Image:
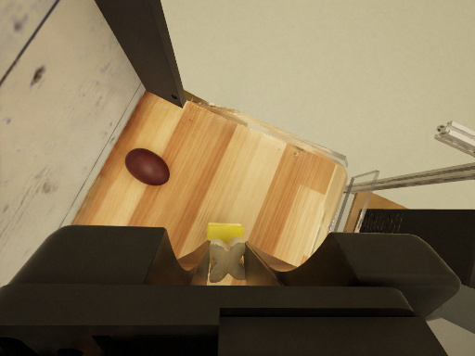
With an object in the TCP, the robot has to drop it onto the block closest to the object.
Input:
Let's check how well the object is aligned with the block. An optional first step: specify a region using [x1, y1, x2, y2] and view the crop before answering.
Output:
[170, 190, 270, 290]
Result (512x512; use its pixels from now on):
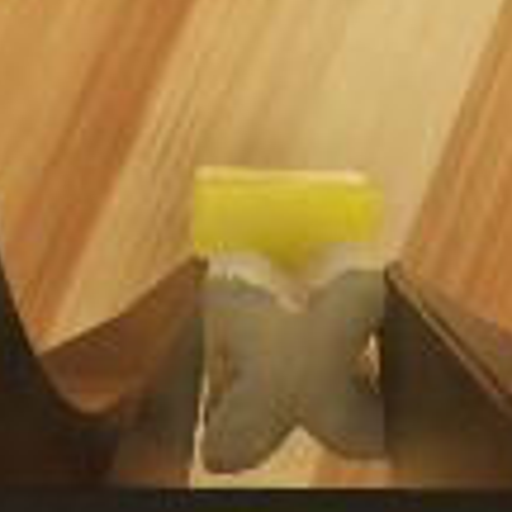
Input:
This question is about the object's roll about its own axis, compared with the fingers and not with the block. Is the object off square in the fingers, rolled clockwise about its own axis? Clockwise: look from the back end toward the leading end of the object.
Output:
No
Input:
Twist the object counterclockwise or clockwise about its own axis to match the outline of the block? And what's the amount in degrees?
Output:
Clockwise, 5°
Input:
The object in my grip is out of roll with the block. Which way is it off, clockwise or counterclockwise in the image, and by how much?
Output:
Counterclockwise, by 5°.
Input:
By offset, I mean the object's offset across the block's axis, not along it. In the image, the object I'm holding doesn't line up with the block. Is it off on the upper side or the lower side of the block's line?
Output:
lower
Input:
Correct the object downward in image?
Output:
No
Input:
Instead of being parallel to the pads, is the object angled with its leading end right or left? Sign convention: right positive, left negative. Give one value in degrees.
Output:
-1
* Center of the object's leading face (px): (289, 325)
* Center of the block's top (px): (281, 280)
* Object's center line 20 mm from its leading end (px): (294, 359)
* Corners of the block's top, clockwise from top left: (193, 178), (377, 184), (371, 383), (182, 381)
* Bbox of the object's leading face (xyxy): [202, 236, 375, 416]
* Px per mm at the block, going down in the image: 6.9
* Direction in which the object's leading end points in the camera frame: [-0.09, 0.12, 0.99]
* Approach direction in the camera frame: [-0.10, 0.14, 0.99]
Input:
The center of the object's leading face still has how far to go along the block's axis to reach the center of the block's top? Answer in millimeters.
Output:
Hard to tell when looking along the axis: about 0 to 10 mm. A side view would help.
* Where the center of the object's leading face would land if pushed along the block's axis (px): (287, 321)
